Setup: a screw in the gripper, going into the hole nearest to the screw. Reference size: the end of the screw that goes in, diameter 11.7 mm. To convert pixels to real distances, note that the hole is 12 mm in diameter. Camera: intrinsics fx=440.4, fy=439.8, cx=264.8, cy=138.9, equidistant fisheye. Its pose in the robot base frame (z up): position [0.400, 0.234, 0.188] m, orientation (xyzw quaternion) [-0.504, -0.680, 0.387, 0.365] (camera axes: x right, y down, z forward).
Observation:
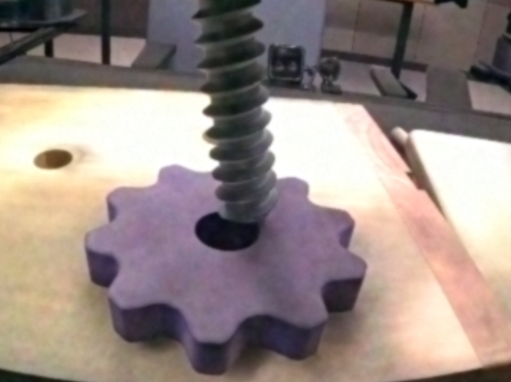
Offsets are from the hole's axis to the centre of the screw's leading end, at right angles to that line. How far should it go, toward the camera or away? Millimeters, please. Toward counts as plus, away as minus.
+3.6 mm

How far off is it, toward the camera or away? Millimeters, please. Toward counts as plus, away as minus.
-3.6 mm

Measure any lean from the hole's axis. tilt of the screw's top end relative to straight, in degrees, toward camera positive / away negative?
-3°

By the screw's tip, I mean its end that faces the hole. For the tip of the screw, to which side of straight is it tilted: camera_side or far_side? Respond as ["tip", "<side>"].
["tip", "camera_side"]

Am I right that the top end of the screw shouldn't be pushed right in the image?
No

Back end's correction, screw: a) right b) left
a

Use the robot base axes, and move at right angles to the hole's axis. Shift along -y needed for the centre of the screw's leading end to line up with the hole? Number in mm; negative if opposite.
+2.4

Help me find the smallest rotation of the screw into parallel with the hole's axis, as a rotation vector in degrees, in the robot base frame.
[-11, 0, 0]

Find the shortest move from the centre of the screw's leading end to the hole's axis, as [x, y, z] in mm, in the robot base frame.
[4.2, -2.4, 0.0]
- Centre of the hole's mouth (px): x=227, y=229
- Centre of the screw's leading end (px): x=245, y=212
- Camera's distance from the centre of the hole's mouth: 8.3 cm
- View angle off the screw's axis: 58 degrees
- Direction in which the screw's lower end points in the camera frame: [0.08, 0.92, 0.39]
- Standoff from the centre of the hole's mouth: 1.8 mm
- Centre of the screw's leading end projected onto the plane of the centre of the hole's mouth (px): x=245, y=219
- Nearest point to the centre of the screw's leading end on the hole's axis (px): x=227, y=222
